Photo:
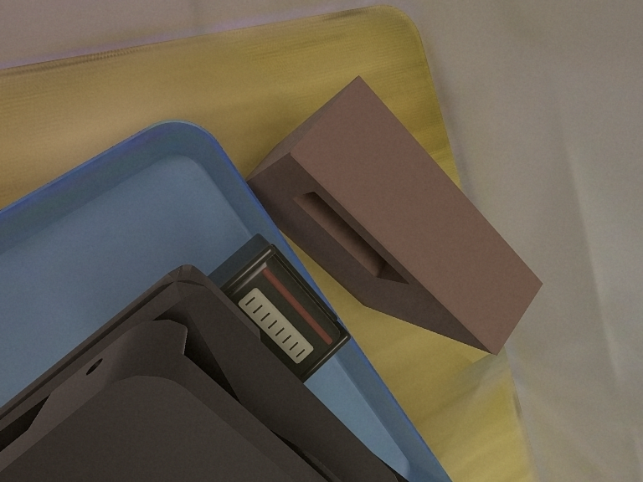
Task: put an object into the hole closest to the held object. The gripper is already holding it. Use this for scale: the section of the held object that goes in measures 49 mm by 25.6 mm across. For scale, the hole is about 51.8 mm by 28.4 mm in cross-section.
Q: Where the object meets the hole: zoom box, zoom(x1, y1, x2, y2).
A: zoom(140, 150, 450, 460)
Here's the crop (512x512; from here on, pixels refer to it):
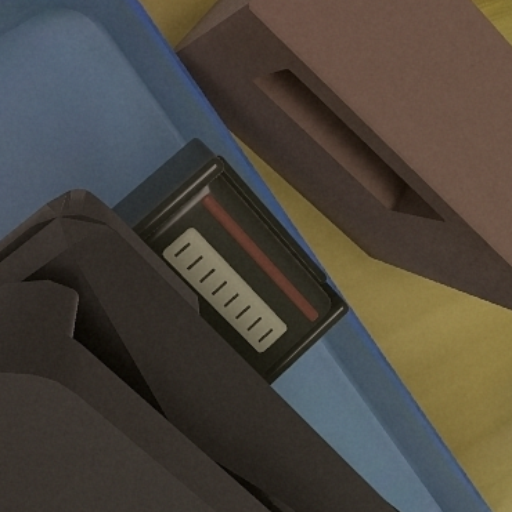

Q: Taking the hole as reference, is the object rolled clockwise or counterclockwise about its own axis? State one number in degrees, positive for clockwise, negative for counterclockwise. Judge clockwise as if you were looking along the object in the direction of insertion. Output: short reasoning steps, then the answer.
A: Across its leading end, its midline runs from (210, 142) to (335, 285)
Matched to the hole, that would run from (208, 140) to (338, 289)
So it's rolled about 6° clockwise
So: 6

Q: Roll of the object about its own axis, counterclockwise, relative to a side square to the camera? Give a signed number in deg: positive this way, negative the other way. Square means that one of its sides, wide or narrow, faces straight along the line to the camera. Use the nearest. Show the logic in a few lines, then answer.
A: Across its leading end, its midline runs from (210, 142) to (335, 285)
Square to the camera, that would run from (207, 141) to (345, 295)
So it's rolled about 24° clockwise
So: -24

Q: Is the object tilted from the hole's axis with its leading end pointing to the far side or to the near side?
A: Near side

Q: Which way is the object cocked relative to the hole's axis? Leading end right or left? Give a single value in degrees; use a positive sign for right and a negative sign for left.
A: 9

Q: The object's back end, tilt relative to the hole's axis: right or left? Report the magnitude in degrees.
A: Left, 9 degrees
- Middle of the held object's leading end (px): (276, 217)
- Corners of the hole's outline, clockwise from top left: (250, 79), (288, 68), (447, 222), (389, 210)
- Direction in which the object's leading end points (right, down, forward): [0.74, -0.66, 0.12]
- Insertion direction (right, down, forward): [0.62, -0.76, 0.22]
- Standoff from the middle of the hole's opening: 23.4 mm
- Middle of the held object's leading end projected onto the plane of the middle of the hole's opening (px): (337, 142)
